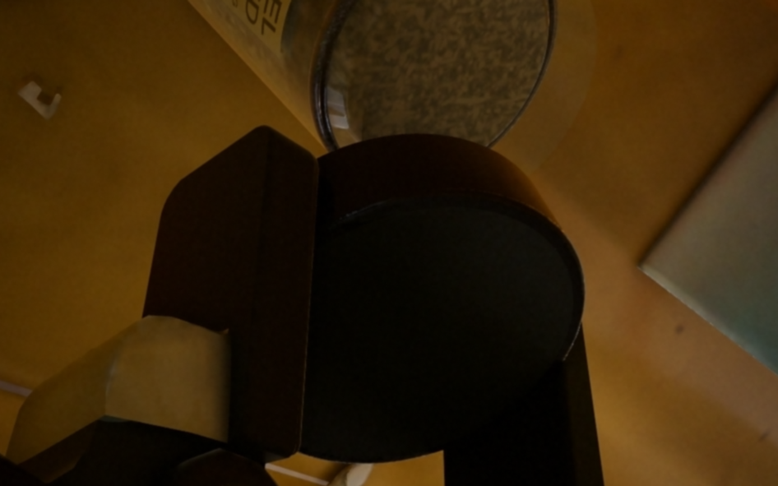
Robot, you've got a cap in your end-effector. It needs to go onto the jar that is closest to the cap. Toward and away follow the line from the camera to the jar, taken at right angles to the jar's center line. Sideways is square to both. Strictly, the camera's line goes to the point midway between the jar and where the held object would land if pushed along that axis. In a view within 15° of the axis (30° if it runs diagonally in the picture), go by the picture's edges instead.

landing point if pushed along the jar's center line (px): [340, 224]

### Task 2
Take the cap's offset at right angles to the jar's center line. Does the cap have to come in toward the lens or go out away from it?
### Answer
out

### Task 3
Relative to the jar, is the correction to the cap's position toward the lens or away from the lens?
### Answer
Away from the lens
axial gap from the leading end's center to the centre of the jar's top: 13.4 mm
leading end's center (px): [389, 280]
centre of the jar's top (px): [486, 98]
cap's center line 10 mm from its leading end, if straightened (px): [431, 328]

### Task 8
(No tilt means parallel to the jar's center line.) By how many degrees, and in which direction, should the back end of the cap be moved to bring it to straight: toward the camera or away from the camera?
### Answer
12.0°, away from the camera

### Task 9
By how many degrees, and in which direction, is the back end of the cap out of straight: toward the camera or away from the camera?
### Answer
12.0°, toward the camera
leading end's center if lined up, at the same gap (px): [545, 145]
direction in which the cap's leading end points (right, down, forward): [-0.26, -0.62, 0.74]
